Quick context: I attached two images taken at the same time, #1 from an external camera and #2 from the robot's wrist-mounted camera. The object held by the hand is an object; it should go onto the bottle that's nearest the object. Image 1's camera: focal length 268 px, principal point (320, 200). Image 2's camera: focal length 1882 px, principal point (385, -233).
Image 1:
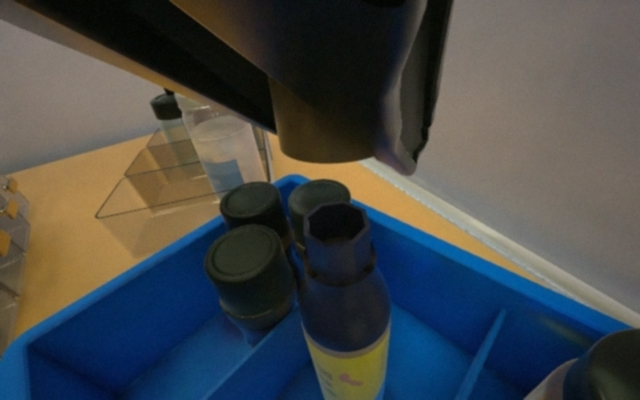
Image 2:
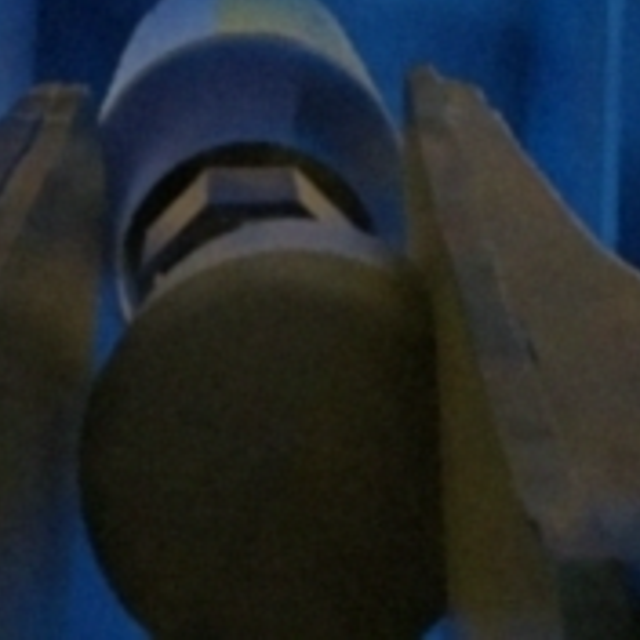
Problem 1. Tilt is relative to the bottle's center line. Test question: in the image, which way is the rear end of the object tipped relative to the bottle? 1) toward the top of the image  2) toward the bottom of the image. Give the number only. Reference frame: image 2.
1
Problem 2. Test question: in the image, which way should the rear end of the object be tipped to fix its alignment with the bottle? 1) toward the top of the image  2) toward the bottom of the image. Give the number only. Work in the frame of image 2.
2
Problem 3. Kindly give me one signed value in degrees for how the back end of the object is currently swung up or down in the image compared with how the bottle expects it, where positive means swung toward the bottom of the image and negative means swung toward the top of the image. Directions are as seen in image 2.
-6.2°
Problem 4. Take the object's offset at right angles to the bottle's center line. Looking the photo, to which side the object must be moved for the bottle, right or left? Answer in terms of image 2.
Left
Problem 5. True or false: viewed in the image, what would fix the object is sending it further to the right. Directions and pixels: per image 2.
False
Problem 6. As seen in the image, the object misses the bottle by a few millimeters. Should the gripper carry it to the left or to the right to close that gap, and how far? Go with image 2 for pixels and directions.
To the left, 2.6 mm
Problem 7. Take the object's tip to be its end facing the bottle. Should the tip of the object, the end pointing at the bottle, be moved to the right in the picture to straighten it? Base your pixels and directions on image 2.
No
